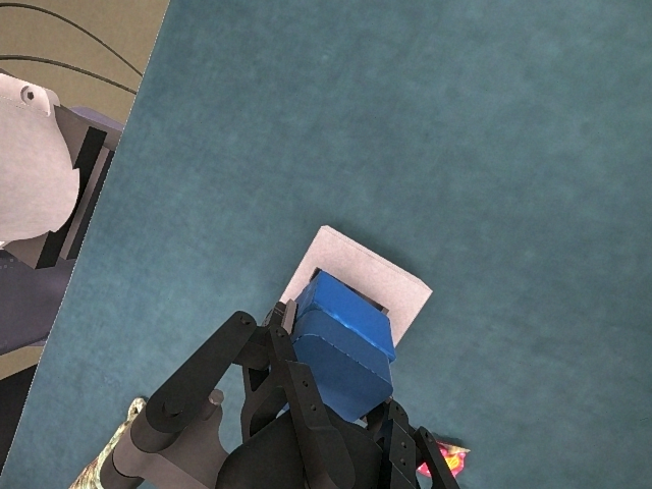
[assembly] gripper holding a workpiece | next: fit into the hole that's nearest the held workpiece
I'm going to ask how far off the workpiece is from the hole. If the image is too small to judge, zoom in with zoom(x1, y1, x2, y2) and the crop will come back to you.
zoom(200, 200, 460, 460)
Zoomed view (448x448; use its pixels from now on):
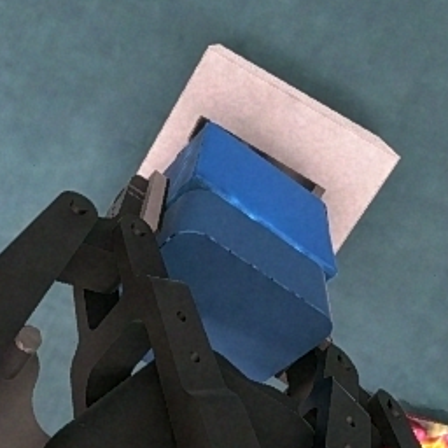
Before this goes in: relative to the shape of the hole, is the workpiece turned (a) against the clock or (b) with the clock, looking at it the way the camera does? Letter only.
b
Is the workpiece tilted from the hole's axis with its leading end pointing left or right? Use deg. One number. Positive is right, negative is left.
-6
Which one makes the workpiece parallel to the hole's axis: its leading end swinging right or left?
Right
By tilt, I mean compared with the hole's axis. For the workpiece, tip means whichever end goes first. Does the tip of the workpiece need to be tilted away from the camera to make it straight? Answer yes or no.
yes
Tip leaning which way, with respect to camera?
Toward the camera.
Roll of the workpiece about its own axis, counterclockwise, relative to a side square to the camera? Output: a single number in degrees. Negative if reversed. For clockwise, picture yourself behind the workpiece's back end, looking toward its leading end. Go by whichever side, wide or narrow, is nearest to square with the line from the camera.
-31
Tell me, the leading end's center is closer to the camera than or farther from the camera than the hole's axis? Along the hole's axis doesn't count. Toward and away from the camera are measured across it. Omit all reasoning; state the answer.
Closer
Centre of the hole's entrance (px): (226, 210)
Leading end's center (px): (223, 207)
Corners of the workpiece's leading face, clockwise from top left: (209, 119), (325, 203), (235, 280), (128, 211)
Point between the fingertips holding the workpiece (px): (217, 240)
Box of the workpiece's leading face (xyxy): [128, 119, 325, 280]
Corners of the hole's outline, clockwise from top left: (200, 114), (326, 189), (252, 303), (134, 229)
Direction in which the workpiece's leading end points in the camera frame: [0.10, -0.38, 0.92]
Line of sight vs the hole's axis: 24°
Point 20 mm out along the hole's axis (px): (221, 229)
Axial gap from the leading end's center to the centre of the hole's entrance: 16 mm
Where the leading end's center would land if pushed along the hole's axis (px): (227, 194)
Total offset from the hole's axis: 8 mm
